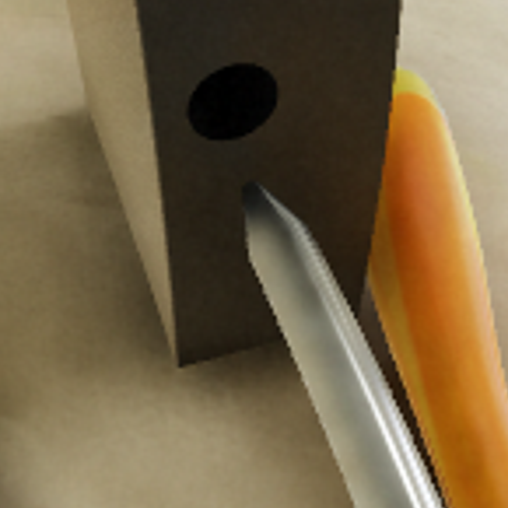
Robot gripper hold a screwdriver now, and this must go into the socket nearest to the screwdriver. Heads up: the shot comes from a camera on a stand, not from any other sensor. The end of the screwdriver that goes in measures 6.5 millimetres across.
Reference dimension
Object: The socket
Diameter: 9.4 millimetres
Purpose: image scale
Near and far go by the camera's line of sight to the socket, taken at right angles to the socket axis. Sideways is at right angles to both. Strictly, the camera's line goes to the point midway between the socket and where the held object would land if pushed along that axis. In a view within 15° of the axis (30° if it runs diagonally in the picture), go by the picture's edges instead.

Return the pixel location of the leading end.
(250, 187)
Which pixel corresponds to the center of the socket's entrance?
(233, 103)
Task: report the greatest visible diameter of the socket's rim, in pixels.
96
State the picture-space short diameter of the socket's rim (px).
71
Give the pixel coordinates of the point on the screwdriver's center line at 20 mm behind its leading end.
(327, 342)
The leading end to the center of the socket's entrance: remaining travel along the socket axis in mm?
2.5 mm
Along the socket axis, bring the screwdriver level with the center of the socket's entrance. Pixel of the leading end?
(242, 171)
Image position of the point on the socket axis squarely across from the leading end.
(242, 119)
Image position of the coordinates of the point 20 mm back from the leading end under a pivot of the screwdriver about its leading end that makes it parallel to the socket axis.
(324, 342)
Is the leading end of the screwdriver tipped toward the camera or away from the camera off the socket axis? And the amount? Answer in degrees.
1 deg toward
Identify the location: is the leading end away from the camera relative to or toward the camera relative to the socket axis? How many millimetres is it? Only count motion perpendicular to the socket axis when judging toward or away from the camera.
9.2 mm away
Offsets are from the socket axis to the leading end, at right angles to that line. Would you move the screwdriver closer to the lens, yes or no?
Yes
